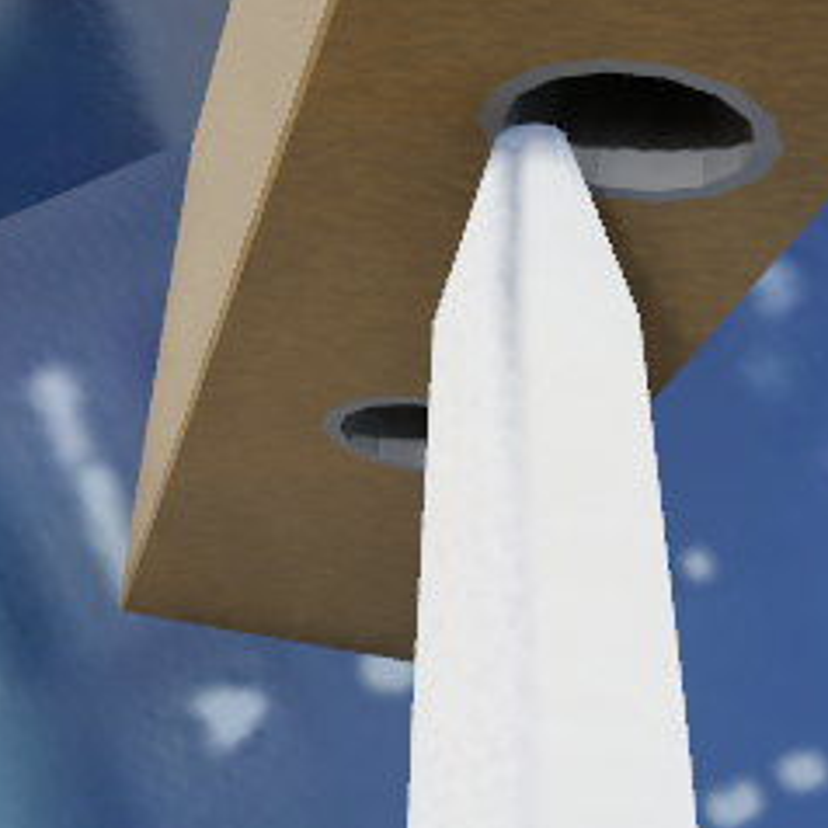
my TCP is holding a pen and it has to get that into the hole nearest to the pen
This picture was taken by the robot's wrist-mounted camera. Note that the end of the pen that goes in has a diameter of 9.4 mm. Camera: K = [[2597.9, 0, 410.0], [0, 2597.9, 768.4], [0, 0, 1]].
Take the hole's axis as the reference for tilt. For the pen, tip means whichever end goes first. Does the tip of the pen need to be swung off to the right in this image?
Yes.

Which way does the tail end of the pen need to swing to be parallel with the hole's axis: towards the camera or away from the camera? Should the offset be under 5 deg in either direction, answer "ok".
ok

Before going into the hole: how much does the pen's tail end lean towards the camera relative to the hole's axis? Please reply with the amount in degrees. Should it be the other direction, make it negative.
1

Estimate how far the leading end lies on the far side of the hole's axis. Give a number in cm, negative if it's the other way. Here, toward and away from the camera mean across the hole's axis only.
0.03
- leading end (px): (531, 140)
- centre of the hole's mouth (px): (629, 134)
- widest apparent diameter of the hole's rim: 253 px
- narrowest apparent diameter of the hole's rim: 114 px
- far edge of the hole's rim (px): (620, 189)
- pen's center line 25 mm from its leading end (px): (548, 720)
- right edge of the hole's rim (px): (756, 149)
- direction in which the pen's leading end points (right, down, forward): [-0.02, -0.97, 0.23]
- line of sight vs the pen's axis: 63 deg
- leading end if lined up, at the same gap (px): (628, 148)
